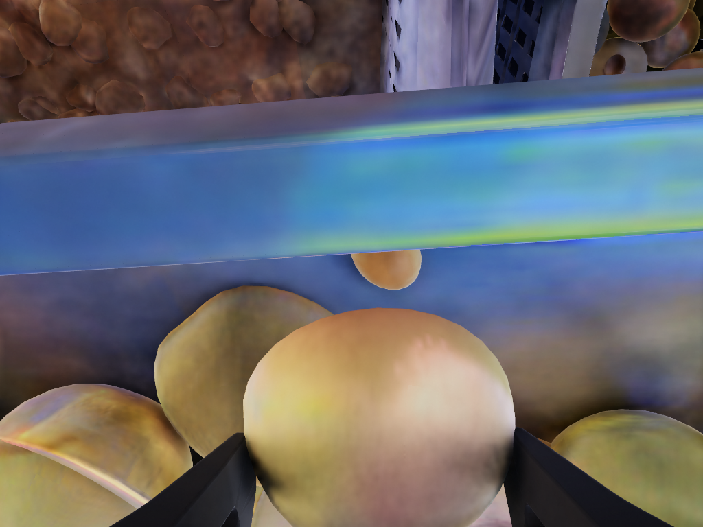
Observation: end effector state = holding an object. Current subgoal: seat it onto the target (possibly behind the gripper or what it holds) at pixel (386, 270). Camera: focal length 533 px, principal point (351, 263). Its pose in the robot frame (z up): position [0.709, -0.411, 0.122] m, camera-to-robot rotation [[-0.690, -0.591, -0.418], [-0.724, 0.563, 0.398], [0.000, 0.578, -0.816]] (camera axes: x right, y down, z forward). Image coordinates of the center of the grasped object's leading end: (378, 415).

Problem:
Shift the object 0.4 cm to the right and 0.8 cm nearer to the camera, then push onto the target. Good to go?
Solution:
No. Swing the object's rear end 5 degrees further from the camera, pivoting on its leading end. Then make that move, and slide it straight on.

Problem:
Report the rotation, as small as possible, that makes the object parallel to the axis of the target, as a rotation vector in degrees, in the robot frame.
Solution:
[-3, -4, 0]

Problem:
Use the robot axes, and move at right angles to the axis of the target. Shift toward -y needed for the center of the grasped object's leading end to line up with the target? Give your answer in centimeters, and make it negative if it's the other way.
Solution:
0.8

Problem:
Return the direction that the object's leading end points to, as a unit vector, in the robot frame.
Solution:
[-0.07, 0.05, -1.00]

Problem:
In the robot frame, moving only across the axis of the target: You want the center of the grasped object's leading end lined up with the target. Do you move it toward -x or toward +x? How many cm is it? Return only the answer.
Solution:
0.4 cm +x

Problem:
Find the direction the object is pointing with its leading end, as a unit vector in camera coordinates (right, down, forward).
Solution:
[0.01, -0.51, 0.86]

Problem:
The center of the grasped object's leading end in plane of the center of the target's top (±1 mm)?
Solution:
No

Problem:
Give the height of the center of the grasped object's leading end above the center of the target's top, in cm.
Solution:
4.0

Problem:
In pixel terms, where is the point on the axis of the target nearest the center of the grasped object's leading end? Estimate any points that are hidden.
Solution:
(397, 388)

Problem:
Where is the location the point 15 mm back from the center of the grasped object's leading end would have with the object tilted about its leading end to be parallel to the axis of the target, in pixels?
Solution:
(381, 480)

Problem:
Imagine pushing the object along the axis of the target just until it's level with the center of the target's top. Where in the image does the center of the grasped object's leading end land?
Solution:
(372, 295)
